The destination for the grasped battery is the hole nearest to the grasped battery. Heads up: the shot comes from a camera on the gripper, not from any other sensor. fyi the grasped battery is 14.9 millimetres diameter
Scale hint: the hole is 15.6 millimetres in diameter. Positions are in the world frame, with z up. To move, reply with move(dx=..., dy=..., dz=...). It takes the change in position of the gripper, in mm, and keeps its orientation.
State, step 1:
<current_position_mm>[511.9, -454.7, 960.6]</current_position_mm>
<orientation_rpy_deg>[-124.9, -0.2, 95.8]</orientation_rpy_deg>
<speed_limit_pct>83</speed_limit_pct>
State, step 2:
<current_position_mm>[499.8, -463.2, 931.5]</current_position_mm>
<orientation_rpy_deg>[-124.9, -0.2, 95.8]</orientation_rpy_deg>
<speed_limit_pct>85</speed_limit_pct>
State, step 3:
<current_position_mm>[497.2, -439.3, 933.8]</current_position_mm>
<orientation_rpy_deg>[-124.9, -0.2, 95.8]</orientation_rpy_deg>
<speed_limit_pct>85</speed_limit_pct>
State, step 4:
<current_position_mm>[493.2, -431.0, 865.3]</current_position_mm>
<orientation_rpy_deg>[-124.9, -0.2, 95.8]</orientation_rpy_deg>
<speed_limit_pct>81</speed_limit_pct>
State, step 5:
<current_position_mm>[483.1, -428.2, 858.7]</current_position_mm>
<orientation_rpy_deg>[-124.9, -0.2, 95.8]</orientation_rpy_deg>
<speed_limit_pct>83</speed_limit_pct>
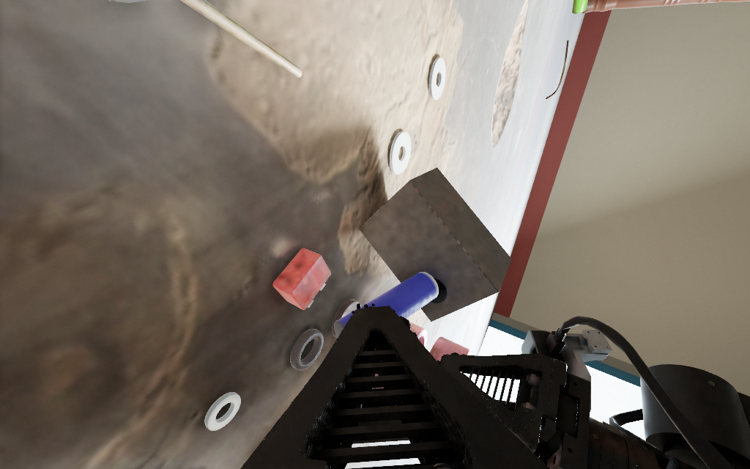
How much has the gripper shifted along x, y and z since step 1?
[-28.8, 26.5, -101.9]

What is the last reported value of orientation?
[-124.9, -0.2, 95.8]

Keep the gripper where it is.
move(dx=0.0, dy=0.0, dz=0.0)
